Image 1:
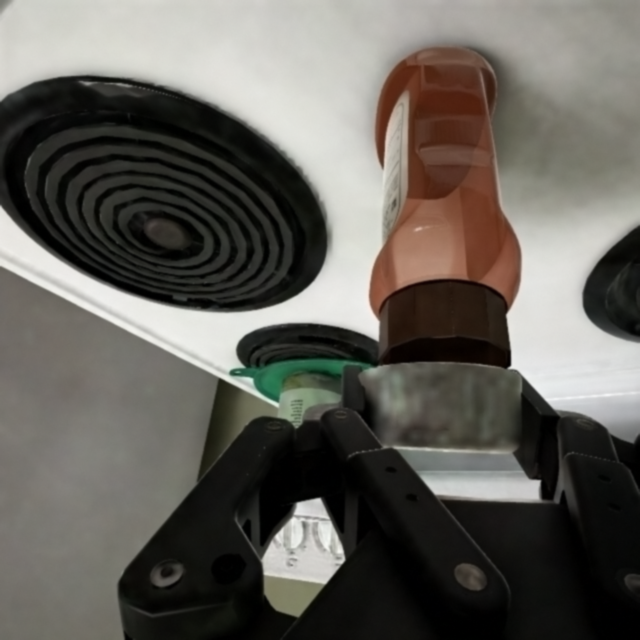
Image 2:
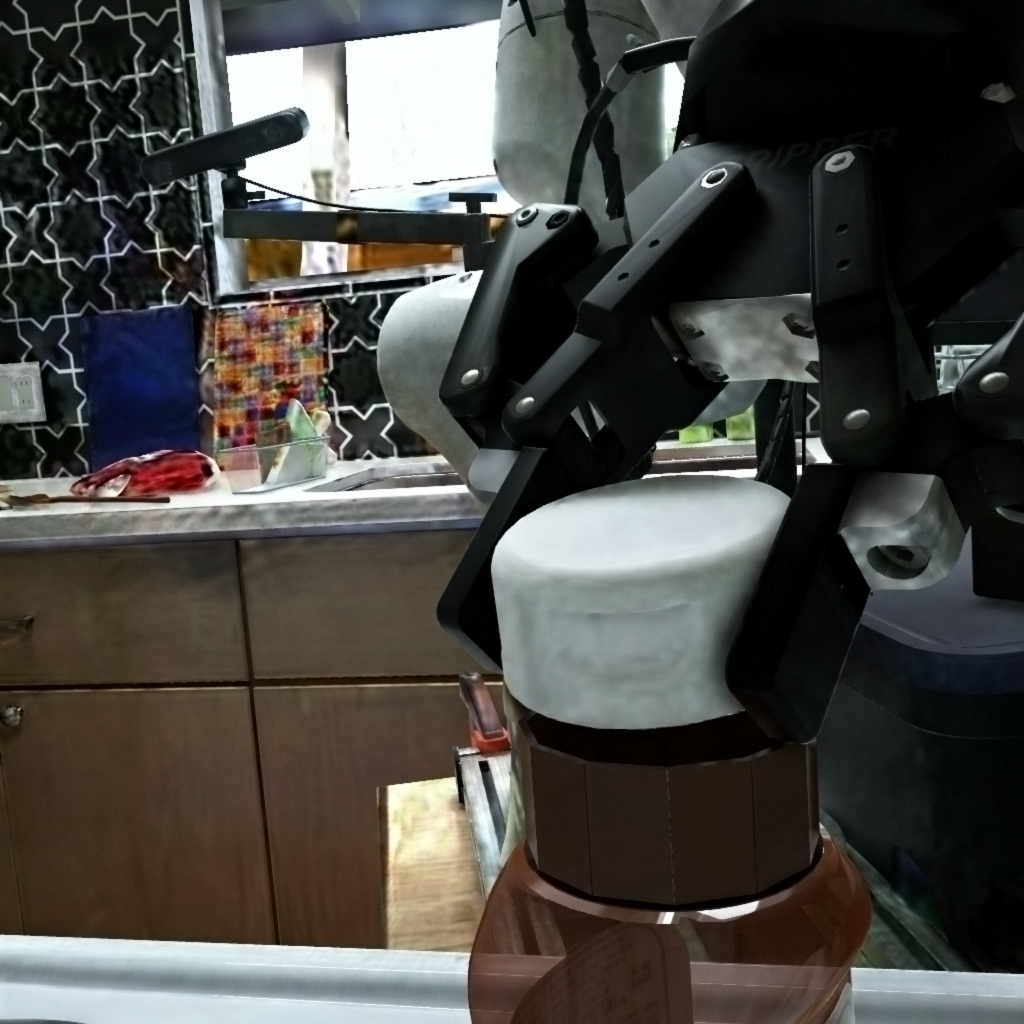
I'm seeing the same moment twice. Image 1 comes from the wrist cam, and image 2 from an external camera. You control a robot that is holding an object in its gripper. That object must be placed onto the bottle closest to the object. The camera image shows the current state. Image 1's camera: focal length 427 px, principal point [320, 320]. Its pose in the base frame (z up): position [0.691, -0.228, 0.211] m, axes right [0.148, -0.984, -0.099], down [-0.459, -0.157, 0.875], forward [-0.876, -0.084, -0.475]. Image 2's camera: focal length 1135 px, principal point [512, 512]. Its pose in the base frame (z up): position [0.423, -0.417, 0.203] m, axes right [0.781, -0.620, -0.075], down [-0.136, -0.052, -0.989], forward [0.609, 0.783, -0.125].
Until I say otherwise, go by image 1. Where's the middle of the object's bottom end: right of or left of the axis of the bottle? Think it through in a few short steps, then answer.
Leading end at [435, 377], bottle at [443, 363]
Gap along the axis ≈ 8.9 mm
Pushed straight on, it lands at [435, 354]
Its miss has a component of 7.9 px left
Scale that way ≈ 2.84 px/mm
Offset = 7.9 / 2.84 = 2.8 mm
Final answer: Left
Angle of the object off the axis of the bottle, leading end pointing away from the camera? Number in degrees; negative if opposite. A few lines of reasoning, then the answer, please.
If it were straight, the object would be seen about 69° from end-on
It's seen about 80° from end-on
Its tail end leans 80 - 69 = 11° away from the camera, so its leading end points toward the camera
Final answer: -11
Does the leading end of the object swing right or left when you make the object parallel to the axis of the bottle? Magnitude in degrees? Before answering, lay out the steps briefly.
Leading end at [435, 377]
20 mm back along its center line: [437, 437]
If it were straight, that would be at [437, 435]
The difference has a component of 0.5 px left
At about 3.13 px/mm, that's 0.5 / 3.13 = 0.2 mm
Its tail end leans asin(0.2 / 20) = 1° that way, so its leading end points right
Final answer: Left, 1°
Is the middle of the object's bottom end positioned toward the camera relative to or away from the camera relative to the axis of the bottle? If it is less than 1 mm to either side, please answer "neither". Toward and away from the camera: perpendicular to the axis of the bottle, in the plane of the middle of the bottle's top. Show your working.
Image 1: leading end at [435, 377], bottle at [443, 363]
Image 2: leading end at [662, 650], bottle at [664, 716]
Let g be the gap along the axis, d the offset away from image 1's camera, and s the offset to the right in image 1
s ≈ -2.8 mm
In image 1 it looks 5.1 mm out along the axis: 0.92 g + 0.4 d = 5.1
In image 2 it looks 11.0 mm out along the axis: 0.95 g - 0.28 d - 0.11 s = 11.0
Solving: g = 8.9 mm, d = -7.8 mm
Final answer: Toward
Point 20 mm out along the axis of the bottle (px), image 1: [445, 415]
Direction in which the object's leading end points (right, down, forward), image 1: [0.05, -0.95, 0.30]
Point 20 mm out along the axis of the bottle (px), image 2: [657, 596]
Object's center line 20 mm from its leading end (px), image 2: [645, 539]
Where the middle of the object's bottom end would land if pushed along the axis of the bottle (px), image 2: [665, 701]
